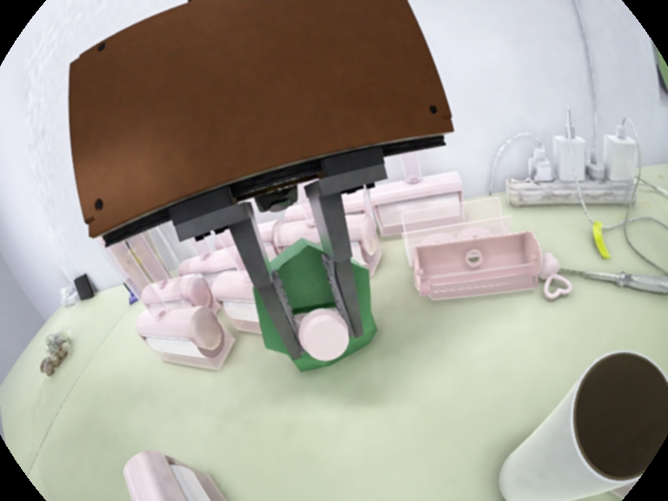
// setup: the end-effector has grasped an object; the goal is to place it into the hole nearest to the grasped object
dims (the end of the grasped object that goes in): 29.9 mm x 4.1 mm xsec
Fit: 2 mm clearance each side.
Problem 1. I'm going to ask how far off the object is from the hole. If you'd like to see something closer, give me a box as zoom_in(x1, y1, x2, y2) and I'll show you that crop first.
zoom_in(220, 260, 360, 400)
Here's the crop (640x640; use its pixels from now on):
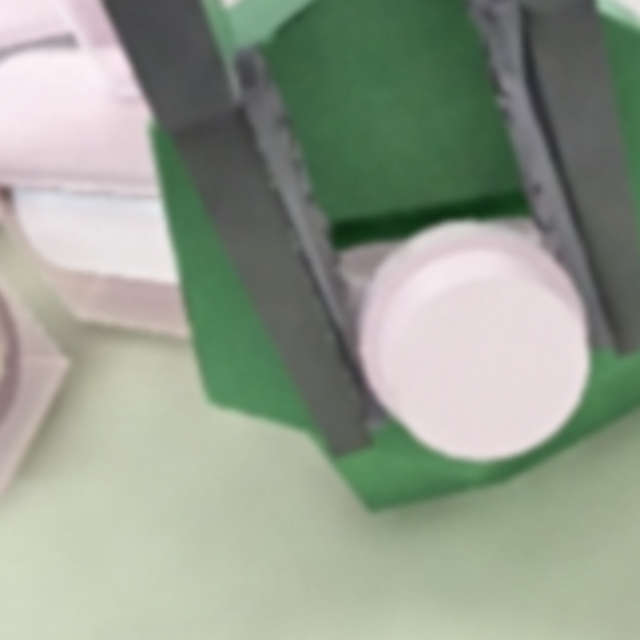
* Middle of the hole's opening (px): (440, 233)
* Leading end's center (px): (429, 244)
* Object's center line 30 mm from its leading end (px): (471, 333)
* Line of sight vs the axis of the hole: 25°
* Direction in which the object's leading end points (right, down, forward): [-0.21, -0.07, 0.97]
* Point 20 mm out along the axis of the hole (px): (472, 306)
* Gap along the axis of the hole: 0.6 mm
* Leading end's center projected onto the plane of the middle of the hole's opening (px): (428, 242)
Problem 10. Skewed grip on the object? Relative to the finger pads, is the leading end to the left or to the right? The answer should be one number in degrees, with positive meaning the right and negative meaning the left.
0
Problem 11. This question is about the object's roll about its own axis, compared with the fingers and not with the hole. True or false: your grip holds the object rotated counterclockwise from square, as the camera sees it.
False
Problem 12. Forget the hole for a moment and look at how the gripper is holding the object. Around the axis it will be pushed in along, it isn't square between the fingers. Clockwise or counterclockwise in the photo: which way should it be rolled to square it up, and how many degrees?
counterclockwise, 9 degrees
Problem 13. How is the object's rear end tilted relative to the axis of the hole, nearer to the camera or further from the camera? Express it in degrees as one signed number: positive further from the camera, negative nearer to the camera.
-6
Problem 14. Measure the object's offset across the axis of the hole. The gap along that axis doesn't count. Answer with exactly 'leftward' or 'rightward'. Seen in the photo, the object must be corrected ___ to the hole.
rightward
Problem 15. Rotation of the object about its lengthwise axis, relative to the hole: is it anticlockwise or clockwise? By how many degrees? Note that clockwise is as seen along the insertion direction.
Anticlockwise, 1°
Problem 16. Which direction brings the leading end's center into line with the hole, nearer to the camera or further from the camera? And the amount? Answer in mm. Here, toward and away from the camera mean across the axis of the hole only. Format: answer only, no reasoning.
Nearer, 0.4 mm
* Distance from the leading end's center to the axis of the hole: 1.9 mm
